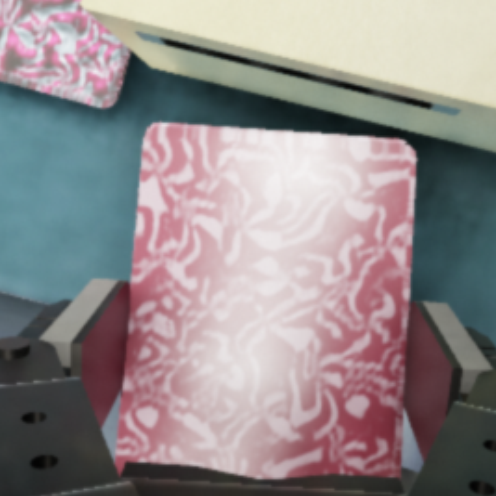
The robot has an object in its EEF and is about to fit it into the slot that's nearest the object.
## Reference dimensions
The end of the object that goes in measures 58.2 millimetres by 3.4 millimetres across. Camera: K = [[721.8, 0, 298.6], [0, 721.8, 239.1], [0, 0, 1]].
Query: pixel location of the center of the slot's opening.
(295, 73)
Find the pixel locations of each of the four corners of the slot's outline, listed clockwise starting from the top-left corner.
(157, 36), (434, 103), (431, 109), (165, 45)
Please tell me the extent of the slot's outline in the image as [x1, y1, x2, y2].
[157, 36, 434, 109]
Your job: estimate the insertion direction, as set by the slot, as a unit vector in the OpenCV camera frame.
[0.25, -0.97, -0.01]
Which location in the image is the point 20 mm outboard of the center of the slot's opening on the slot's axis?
(272, 162)
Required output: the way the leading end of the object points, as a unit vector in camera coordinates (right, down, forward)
[0.06, -0.99, 0.10]
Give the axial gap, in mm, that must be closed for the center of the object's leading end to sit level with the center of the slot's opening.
12.8 mm
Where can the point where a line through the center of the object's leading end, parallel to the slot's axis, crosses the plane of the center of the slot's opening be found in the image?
(295, 71)
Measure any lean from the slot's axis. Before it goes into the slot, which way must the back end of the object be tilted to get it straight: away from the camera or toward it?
The back end must be tilted 7° away from the camera.
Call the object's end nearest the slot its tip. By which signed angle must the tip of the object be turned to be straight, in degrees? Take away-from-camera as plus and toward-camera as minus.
-7°
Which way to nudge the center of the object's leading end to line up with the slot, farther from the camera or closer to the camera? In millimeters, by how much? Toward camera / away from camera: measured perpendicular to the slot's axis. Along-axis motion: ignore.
Farther, 2.2 mm
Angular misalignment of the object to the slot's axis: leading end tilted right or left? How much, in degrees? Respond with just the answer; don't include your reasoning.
Left, 10°
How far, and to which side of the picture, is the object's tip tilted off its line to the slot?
10° to the left
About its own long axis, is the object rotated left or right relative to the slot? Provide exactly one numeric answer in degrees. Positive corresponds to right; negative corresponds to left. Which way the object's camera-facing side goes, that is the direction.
+6
